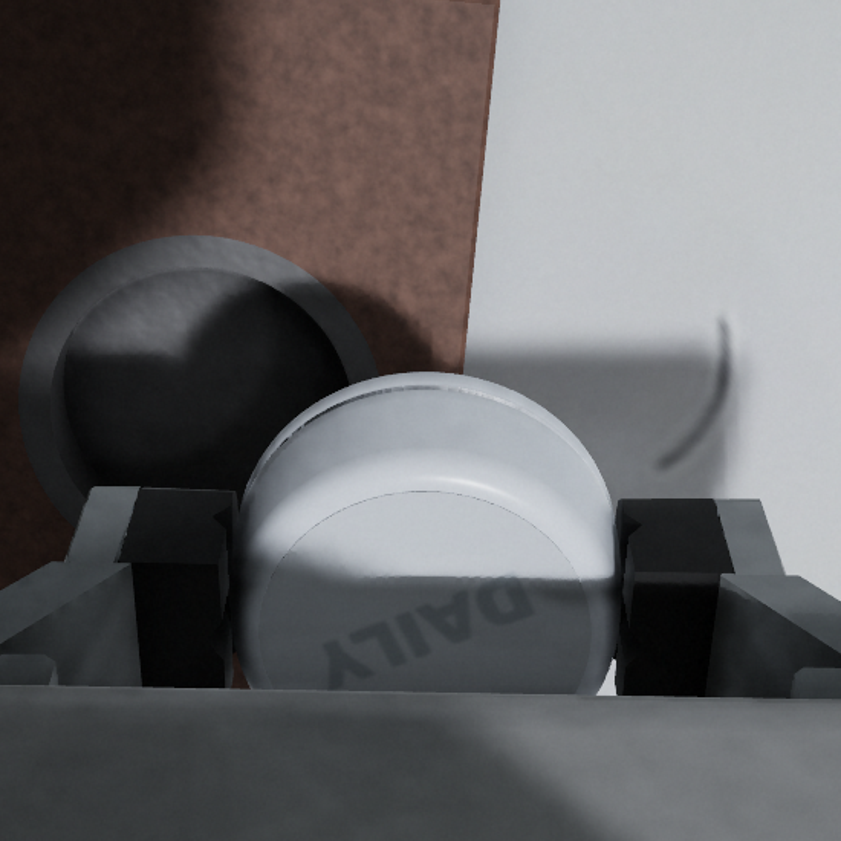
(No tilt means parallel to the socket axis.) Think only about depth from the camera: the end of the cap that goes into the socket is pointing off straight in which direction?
Toward the camera

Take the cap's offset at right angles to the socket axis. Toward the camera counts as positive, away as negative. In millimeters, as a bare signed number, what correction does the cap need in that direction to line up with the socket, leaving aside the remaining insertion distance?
-17.2

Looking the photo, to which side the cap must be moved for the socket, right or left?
Left

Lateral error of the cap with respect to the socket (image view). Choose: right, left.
Right

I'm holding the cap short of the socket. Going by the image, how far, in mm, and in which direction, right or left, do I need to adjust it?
30.1 mm, left
